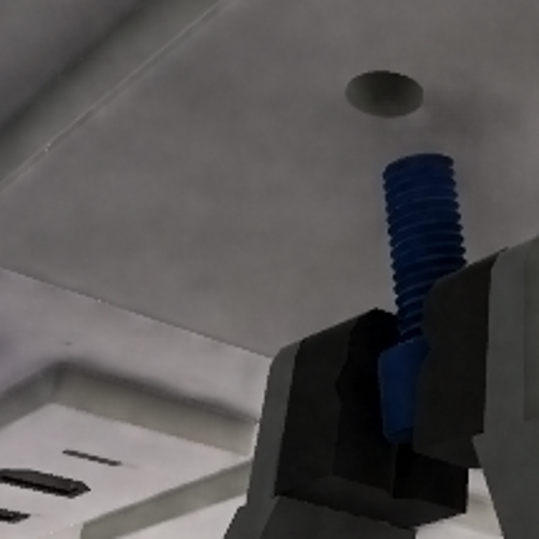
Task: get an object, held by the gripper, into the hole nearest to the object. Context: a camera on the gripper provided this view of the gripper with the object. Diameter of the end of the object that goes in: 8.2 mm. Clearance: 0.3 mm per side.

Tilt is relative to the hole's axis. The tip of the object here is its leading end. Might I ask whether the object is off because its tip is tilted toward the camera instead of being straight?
Yes

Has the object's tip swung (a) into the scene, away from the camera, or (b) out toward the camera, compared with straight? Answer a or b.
b

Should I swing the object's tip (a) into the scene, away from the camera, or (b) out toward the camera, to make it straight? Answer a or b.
a

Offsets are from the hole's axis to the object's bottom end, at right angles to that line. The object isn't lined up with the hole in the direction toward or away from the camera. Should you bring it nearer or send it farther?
Nearer

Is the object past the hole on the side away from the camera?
Yes

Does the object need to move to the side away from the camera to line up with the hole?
No

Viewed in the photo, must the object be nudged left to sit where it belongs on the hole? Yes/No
Yes

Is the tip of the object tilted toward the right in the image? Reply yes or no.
no

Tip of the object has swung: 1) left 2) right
1

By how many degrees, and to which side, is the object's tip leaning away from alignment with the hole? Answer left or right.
10 degrees, left
